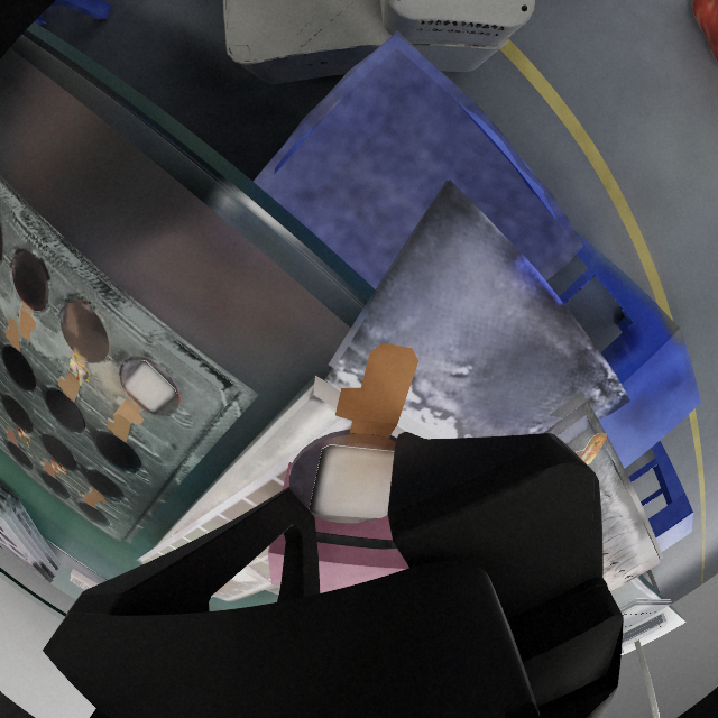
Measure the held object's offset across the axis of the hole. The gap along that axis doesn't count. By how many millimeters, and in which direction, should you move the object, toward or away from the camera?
6.8 mm away from the camera
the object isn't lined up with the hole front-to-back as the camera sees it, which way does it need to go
back, away from the camera
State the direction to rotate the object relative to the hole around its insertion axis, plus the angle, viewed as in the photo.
clockwise, 7°
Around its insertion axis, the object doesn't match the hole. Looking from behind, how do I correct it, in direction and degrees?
Clockwise by 7°
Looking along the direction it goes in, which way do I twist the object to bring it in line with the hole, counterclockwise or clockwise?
Twist it 7° clockwise.
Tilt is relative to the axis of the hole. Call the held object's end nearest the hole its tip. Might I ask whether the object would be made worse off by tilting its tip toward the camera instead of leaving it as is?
Yes
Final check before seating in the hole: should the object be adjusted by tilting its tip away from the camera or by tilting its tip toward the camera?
It should be adjusted by tilting its tip 5° away from the camera.
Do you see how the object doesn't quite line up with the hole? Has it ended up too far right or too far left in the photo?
It's ended up too far left.
